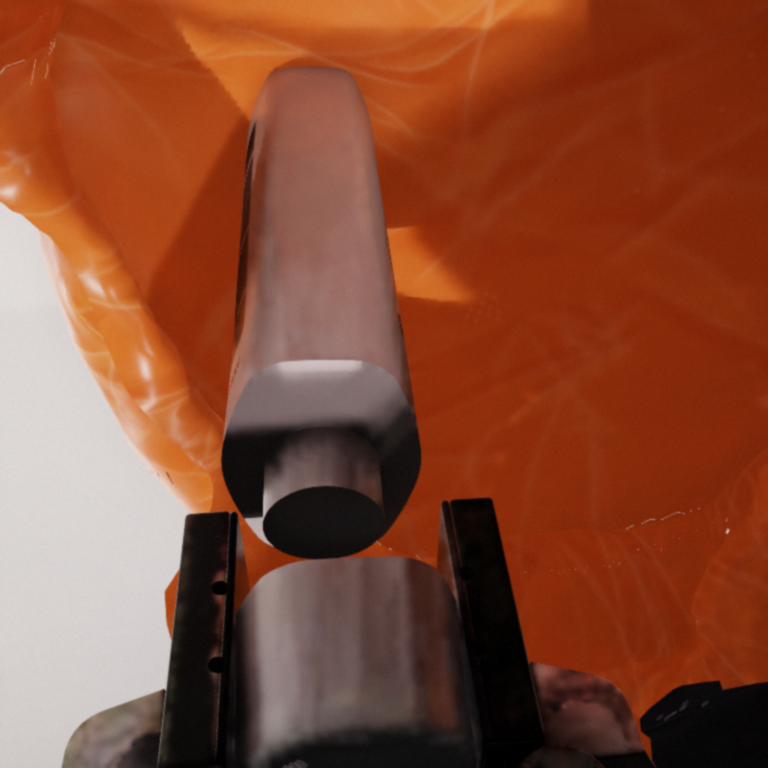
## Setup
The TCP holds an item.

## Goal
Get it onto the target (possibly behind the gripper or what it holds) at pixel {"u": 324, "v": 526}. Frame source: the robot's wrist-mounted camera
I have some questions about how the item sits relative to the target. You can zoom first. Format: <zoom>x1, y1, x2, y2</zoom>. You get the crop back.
<zoom>140, 388, 520, 768</zoom>
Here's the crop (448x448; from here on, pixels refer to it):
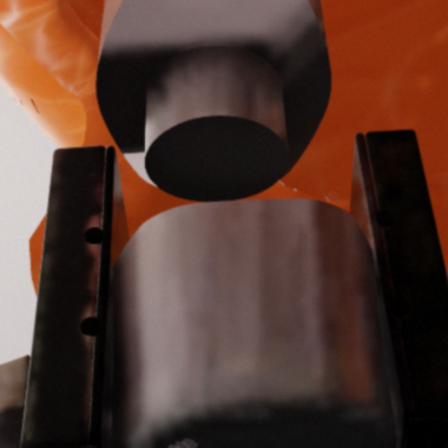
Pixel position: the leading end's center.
(242, 289)
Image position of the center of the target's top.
(217, 162)
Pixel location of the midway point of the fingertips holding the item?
(236, 185)
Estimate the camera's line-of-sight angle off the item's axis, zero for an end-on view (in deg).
67
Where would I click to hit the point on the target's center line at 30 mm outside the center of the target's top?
(224, 392)
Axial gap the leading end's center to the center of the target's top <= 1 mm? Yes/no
No
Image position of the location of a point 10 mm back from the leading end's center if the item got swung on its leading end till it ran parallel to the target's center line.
(246, 370)
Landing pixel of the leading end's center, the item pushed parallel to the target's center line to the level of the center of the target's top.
(237, 174)
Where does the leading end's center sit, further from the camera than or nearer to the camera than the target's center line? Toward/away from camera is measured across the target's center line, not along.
Further
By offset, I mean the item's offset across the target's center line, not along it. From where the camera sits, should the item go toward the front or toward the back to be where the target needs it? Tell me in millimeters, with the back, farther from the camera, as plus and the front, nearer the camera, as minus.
-2.7 mm
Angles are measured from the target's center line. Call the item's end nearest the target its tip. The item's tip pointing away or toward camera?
toward
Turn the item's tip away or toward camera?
away
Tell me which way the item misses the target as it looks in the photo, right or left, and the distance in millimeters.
Right, 2.5 millimeters
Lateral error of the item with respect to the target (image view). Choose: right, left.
Right
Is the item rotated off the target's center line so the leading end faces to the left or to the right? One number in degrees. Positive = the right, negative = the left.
-1
